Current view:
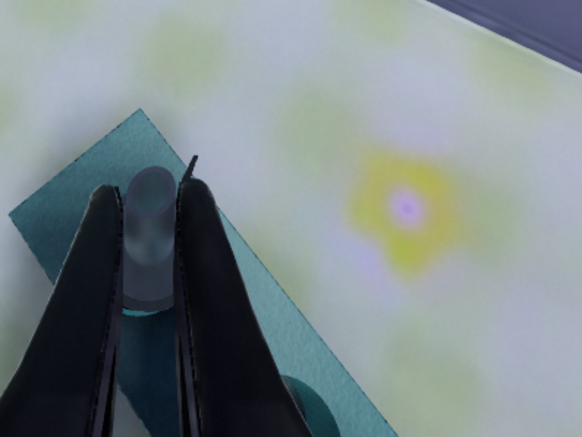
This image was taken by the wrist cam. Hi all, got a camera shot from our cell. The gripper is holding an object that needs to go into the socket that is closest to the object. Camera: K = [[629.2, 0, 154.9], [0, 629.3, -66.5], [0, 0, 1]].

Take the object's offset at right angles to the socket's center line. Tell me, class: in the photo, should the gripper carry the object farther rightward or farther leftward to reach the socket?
It should carry it farther leftward.
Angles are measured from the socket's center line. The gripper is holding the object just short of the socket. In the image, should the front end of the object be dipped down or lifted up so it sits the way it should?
up
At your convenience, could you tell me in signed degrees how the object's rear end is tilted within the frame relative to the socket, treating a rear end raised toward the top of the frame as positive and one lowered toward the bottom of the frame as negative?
+5°
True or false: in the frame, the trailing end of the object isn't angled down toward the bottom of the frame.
True
